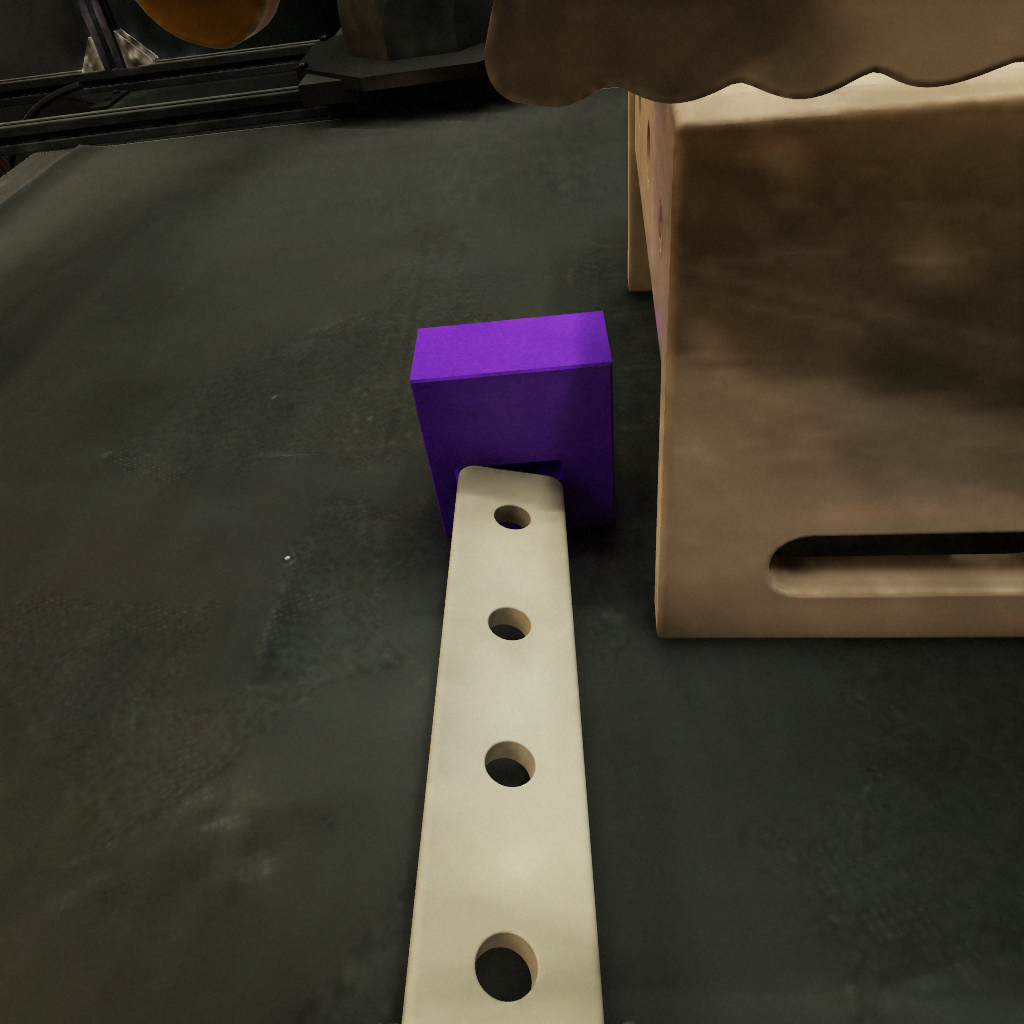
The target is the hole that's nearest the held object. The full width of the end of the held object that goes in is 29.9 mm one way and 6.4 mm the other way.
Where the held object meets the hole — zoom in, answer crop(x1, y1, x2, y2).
crop(160, 380, 680, 900)
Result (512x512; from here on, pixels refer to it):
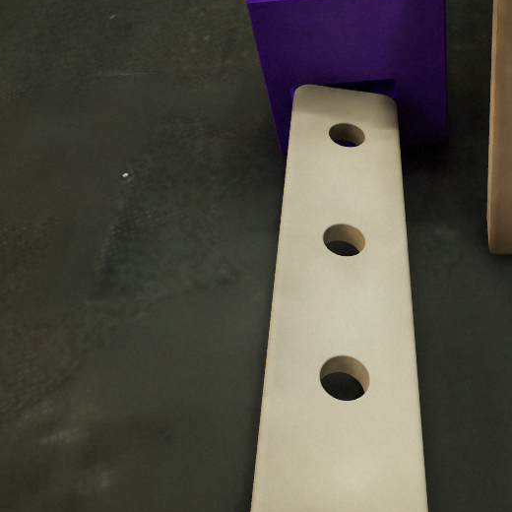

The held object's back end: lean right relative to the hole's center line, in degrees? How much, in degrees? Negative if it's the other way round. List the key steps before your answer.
Leading end at x=343, y=95
50 mm back along its center line: x=342, y=219
If it were straight, that would be at x=344, y=226
The difference has a component of 1.9 px left
At about 4.11 px/mm, that's 1.9 / 4.11 = 0.5 mm
Its back end leans asin(0.5 / 50) = 1° that way, so its leading end points right
=> -1

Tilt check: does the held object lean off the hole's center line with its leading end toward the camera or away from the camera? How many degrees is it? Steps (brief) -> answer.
Leading end at x=343, y=95
50 mm back along its center line: x=342, y=219
If it were straight, that would be at x=344, y=226
The difference has a component of 6.8 px toward the camera
At about 2.69 px/mm, that's 6.8 / 2.69 = 2.5 mm
Its back end leans asin(2.5 / 50) = 3° that way, so its leading end points away from the camera
=> Away, 3°

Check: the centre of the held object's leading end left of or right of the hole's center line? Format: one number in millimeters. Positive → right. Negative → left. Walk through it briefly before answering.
Leading end at x=343, y=95, hole at x=343, y=92
Gap along the axis ≈ 1.0 mm
Pushed straight in, it lands at x=343, y=93
Its miss has a component of 0.0 px right
Scale that way ≈ 3.4 px/mm
Offset = 0.0 / 3.4 = 0.0 mm
=> 0.0

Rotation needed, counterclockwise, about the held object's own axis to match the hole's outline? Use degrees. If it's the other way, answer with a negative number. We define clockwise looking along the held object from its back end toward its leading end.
15

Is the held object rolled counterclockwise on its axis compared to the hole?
No
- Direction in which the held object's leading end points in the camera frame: [0.01, -0.64, 0.77]
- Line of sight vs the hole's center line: 40°
